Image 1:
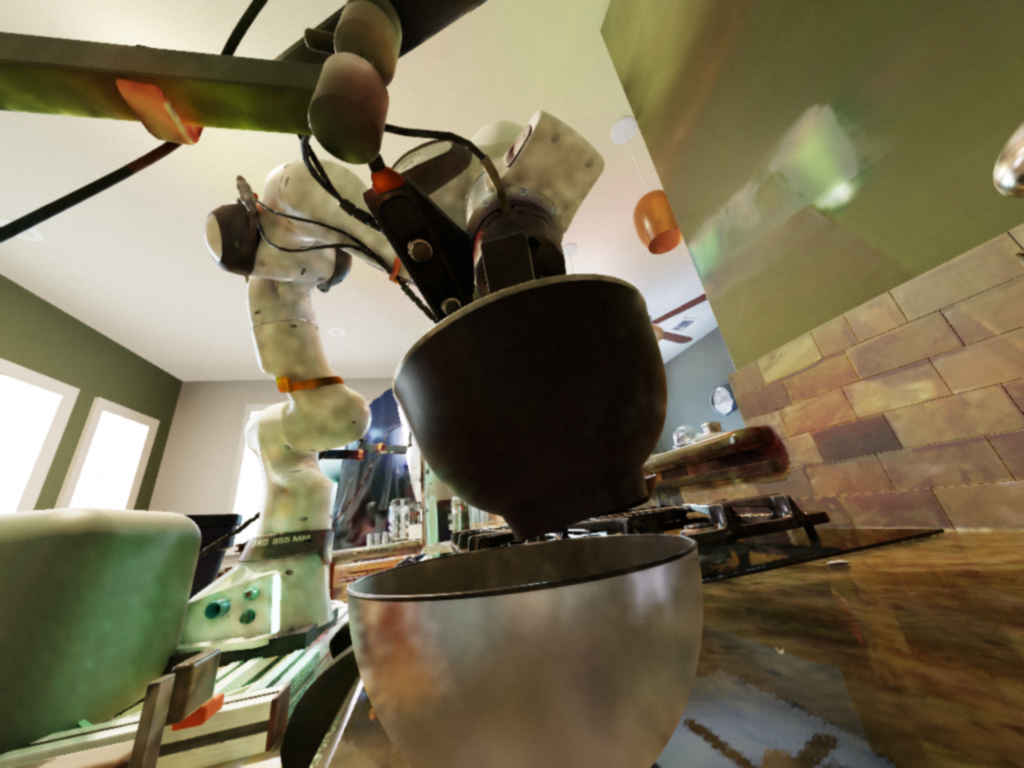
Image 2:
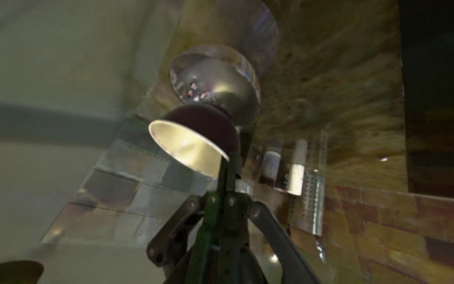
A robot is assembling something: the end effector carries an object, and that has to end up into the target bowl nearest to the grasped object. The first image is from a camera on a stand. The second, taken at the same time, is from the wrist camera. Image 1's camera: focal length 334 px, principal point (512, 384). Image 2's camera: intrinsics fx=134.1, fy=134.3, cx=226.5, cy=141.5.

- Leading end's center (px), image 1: (582, 518)
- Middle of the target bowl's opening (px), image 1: (522, 556)
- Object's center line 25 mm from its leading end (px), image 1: (557, 454)
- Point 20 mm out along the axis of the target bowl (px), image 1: (516, 501)
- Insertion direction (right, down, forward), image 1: [0.12, 0.92, -0.37]
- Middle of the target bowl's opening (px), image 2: (213, 100)
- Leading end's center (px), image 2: (217, 118)
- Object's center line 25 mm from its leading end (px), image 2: (208, 131)
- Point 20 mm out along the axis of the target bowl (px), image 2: (207, 112)
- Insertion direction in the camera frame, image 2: [0.32, -0.88, 0.35]
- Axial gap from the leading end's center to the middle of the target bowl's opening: 10.9 mm
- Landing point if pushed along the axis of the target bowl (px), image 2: (219, 112)
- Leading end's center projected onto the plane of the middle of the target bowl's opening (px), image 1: (587, 550)

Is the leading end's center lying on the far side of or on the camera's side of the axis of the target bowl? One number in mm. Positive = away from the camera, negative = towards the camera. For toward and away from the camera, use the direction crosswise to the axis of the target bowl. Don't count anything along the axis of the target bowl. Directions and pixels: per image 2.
20.7

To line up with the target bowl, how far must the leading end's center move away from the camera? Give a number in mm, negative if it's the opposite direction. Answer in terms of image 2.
-20.7

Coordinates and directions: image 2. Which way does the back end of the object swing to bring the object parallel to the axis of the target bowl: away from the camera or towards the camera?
Away

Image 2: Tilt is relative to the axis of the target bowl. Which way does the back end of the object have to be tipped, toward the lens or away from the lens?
Away from the lens

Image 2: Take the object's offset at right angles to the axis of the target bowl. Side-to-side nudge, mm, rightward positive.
-14.3 mm

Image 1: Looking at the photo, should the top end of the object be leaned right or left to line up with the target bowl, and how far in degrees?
Right, 11.6°

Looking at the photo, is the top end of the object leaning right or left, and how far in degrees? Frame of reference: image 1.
Left, 11.6°
